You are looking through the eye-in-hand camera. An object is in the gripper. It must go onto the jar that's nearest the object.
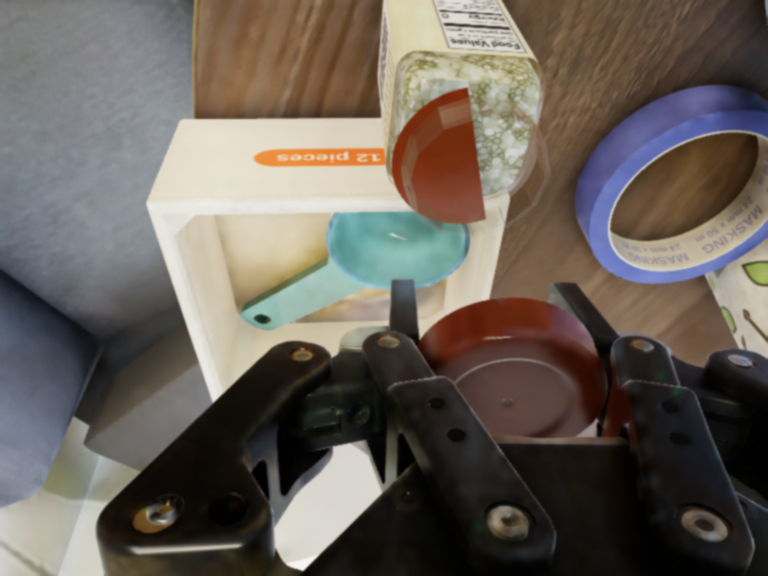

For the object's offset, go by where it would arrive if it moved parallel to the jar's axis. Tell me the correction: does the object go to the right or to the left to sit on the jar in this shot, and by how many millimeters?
To the right, 7 millimeters
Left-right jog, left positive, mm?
-7 mm
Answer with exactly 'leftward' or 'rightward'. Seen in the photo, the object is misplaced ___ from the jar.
leftward
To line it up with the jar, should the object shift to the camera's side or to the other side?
the camera's side
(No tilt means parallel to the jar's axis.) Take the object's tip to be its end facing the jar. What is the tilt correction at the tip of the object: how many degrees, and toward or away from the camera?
7.4° toward the camera
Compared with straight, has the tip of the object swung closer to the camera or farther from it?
farther
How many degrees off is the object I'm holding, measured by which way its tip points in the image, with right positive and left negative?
1.8°
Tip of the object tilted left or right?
Right
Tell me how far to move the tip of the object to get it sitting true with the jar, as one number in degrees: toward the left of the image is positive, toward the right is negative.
1.8°
